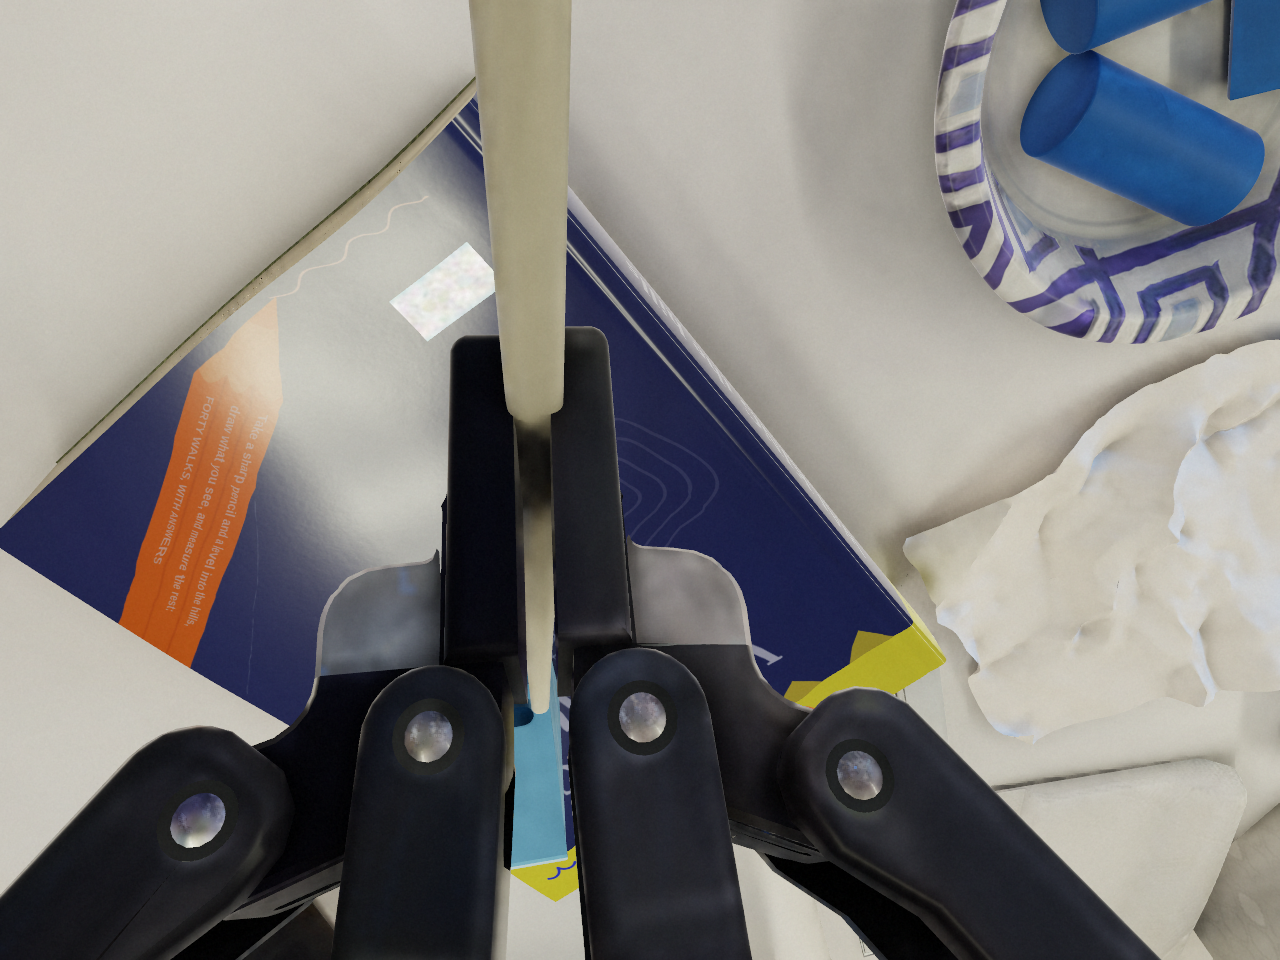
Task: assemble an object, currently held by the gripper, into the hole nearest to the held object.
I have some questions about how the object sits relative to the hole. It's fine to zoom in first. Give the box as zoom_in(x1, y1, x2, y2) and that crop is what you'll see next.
zoom_in(490, 670, 620, 800)
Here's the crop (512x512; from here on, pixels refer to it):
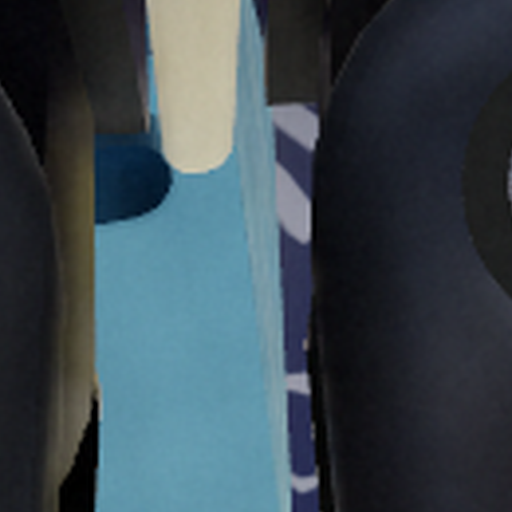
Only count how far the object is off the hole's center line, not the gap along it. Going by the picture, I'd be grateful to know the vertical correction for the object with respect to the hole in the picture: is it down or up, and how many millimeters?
Up, 3.9 mm
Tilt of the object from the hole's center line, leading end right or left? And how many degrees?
0 deg
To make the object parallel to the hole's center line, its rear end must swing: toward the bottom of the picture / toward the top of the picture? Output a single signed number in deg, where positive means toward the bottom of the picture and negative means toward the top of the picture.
2
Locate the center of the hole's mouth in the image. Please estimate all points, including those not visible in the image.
(110, 165)
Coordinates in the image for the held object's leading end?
(197, 148)
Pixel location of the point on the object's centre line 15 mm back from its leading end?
(196, 90)
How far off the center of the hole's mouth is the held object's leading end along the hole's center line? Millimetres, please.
Hard to tell when looking along the axis: roughly 14 to 41 mm. A side view would settle it.
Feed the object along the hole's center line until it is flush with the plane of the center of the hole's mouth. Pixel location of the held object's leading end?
(202, 223)
